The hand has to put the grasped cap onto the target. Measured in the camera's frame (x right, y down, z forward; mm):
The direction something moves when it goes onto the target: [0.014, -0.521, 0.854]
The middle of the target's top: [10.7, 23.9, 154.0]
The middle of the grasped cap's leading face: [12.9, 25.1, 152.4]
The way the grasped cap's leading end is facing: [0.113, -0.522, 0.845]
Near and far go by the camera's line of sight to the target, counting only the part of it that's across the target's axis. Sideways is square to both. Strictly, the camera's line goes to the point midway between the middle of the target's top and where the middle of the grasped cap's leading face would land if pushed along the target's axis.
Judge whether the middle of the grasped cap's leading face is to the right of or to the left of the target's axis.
right
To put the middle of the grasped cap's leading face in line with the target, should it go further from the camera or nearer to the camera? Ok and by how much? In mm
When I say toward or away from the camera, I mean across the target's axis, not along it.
0 mm
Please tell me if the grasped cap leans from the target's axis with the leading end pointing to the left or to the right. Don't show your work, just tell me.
right
